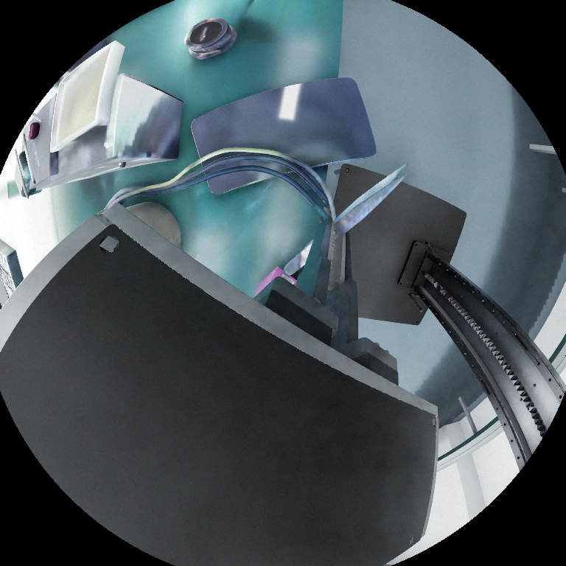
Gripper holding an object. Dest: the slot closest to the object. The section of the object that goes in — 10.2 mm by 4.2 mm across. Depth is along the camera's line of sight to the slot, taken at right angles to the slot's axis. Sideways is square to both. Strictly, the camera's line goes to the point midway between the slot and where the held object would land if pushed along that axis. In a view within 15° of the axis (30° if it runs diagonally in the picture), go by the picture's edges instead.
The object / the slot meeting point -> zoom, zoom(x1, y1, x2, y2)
zoom(240, 210, 340, 310)
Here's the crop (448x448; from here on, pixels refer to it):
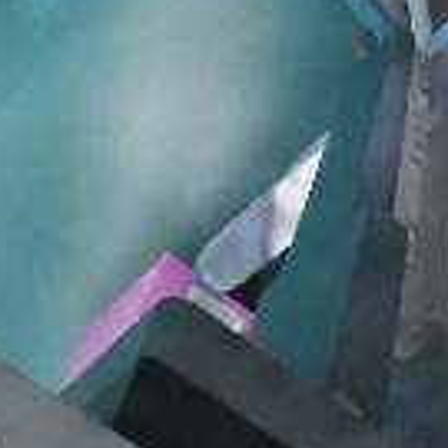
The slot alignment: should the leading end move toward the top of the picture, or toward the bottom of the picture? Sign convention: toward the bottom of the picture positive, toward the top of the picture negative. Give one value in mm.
6.2
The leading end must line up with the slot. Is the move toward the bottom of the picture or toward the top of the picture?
Down
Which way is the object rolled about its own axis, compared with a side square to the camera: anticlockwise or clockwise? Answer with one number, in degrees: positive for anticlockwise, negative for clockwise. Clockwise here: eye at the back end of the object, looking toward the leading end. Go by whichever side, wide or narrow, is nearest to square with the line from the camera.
18
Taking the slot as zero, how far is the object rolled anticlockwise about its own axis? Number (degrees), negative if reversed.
0
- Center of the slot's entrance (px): [215, 313]
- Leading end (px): [205, 281]
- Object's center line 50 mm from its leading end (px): [370, 137]
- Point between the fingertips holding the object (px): [420, 90]
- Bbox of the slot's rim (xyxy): [188, 288, 240, 338]
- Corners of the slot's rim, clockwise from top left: [196, 288], [240, 320], [233, 338], [188, 306]
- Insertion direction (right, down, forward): [-0.53, 0.43, 0.73]
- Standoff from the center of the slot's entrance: 1.9 mm
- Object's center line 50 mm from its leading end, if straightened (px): [367, 141]
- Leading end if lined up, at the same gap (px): [220, 309]
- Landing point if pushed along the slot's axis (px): [200, 285]
